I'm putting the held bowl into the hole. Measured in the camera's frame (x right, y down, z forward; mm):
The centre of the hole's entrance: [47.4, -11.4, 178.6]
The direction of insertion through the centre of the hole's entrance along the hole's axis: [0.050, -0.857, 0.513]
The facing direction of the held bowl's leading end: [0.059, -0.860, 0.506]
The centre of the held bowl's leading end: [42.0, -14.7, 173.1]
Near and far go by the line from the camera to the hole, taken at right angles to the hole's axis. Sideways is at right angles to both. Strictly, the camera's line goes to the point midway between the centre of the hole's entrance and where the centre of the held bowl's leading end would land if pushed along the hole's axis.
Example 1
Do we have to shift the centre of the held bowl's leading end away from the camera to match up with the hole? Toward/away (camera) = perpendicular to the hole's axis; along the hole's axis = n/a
yes
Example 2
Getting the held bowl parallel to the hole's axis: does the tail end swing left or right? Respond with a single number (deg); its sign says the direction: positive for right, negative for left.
0.6
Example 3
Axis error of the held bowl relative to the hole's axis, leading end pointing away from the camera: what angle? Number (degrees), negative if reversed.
-0.3
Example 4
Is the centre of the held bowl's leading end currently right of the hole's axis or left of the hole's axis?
left
